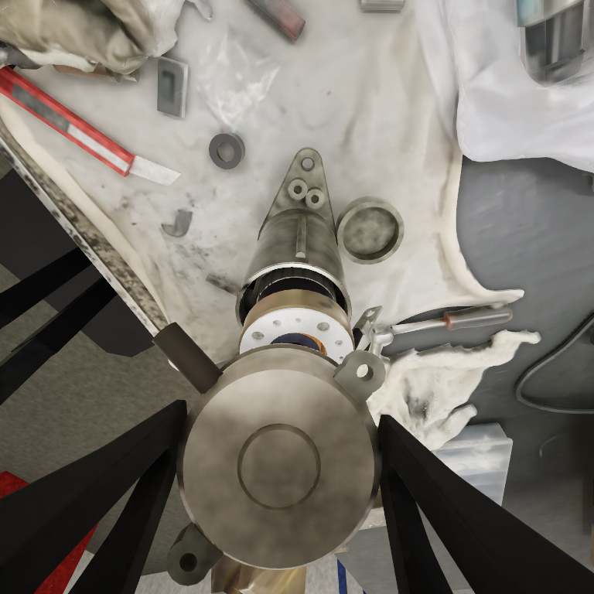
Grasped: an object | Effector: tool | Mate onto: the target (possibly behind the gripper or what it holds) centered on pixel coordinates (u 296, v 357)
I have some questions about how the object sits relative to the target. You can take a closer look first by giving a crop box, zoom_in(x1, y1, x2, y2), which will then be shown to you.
zoom_in(50, 254, 390, 594)
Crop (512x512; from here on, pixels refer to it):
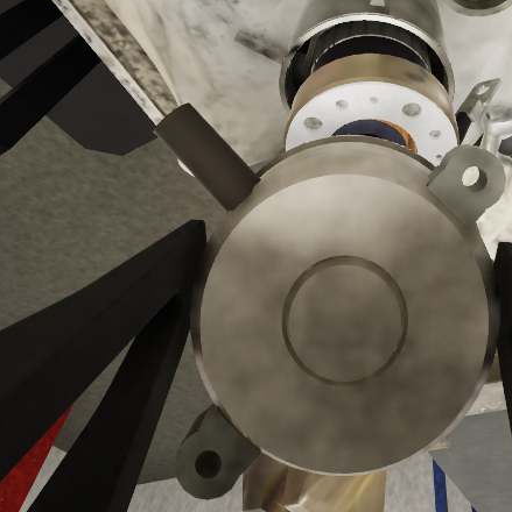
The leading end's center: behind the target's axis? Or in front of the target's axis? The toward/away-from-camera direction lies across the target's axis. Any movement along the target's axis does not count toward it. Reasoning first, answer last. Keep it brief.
Leading end at (349, 270), target at (371, 156)
Gap along the axis ≈ 31.3 mm
Pushed straight on, it lands at (357, 180)
Its miss has a component of 24.8 px away from the viewer
Scale that way ≈ 2.37 px/mm
Offset = 24.8 / 2.37 = 10.5 mm
Final answer: behind
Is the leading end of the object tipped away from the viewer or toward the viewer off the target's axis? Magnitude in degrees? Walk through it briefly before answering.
If it were straight, the object would be seen about 56° from end-on
It's seen about 20° from end-on
Its back end leans 56 - 20 = 36° toward the viewer, so its leading end points away from the viewer
Final answer: 36 degrees away
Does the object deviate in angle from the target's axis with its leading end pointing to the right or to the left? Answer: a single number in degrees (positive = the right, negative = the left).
0
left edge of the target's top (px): (284, 150)
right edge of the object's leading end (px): (483, 278)
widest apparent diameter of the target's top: 174 px
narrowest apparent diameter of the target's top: 129 px
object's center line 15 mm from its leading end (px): (347, 294)
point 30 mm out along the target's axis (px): (366, 240)
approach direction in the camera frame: [0.03, -0.53, 0.85]
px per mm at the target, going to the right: 3.3
